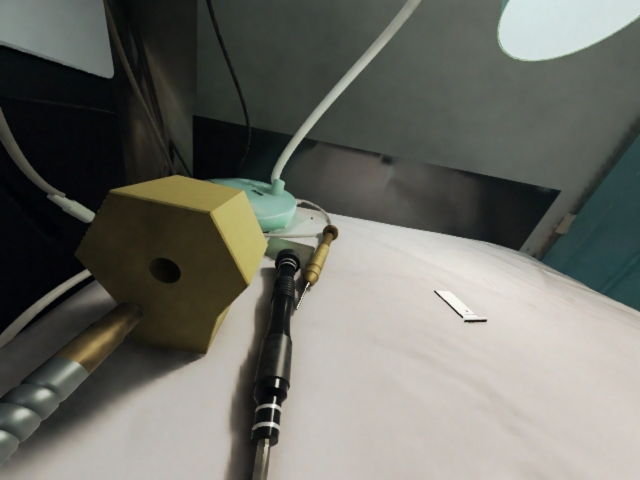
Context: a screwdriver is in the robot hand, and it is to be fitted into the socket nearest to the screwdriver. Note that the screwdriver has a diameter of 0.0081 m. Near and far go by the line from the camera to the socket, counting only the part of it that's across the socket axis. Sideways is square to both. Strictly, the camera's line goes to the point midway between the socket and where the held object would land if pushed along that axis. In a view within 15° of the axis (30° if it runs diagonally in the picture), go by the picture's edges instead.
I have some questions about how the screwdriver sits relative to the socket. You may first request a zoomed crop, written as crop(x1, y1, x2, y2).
crop(0, 220, 220, 440)
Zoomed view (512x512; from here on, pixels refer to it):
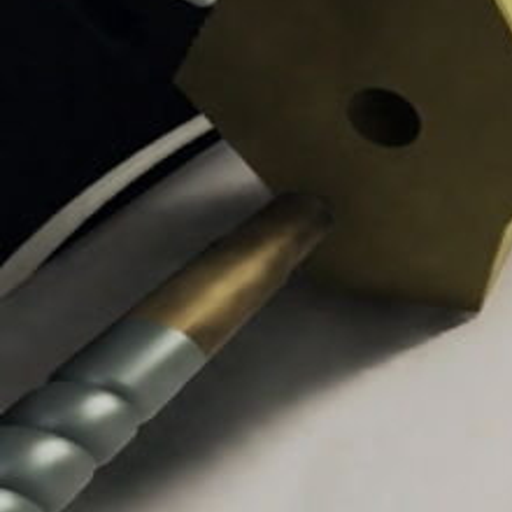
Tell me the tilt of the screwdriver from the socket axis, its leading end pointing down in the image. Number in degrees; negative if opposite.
0
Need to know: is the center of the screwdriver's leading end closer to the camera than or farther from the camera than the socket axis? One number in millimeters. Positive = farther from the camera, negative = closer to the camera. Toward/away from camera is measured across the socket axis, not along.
9.4
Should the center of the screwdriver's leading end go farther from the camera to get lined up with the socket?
no
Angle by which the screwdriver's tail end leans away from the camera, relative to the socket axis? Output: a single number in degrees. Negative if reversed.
4
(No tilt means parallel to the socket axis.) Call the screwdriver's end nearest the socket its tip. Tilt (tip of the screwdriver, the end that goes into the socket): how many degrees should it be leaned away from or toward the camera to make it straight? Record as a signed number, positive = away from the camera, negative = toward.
4°
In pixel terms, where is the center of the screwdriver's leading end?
[312, 205]
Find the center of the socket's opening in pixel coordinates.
[384, 118]
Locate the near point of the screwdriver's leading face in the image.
[327, 192]
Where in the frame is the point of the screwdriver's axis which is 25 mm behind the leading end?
[63, 432]
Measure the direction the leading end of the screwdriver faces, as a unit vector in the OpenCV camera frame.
[0.02, -0.45, 0.89]
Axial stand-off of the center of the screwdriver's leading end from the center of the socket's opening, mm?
8.2 mm
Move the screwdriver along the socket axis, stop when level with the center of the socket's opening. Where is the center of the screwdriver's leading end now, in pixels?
[357, 164]
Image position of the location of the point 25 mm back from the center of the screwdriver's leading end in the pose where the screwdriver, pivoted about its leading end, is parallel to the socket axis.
[71, 425]
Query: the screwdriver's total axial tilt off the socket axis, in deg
4°
